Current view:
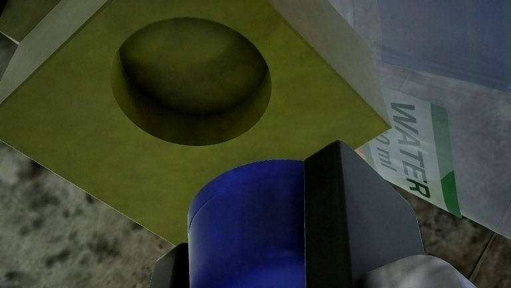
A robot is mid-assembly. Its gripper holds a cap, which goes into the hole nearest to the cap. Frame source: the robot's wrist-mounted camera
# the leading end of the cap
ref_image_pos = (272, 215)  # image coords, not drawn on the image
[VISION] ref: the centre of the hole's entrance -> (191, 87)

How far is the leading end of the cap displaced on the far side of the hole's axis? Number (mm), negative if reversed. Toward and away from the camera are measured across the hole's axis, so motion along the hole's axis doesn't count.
+8.7
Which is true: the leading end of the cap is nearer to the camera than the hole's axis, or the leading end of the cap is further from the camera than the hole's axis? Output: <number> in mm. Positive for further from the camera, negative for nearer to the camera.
+8.7
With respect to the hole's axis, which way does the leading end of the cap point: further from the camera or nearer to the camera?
nearer
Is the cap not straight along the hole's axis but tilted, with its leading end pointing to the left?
yes
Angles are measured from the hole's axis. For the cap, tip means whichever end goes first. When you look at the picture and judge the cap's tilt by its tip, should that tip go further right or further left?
The tip should go further right.
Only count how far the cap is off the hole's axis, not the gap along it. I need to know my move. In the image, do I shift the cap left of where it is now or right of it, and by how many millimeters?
Left of it, 16.1 mm
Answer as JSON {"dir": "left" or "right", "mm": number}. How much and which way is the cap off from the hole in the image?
{"dir": "right", "mm": 16.1}
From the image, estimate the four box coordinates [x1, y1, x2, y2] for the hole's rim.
[110, 17, 271, 145]
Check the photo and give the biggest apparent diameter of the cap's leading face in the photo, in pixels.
169 px
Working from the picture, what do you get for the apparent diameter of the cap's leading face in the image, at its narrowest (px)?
105 px
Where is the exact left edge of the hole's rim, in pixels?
(110, 85)
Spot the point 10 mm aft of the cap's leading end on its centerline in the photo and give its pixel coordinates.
(279, 262)
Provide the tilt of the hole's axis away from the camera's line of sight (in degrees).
37.8 deg
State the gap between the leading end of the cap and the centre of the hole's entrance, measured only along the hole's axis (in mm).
26.1 mm
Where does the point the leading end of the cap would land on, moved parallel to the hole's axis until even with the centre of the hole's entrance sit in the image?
(267, 121)
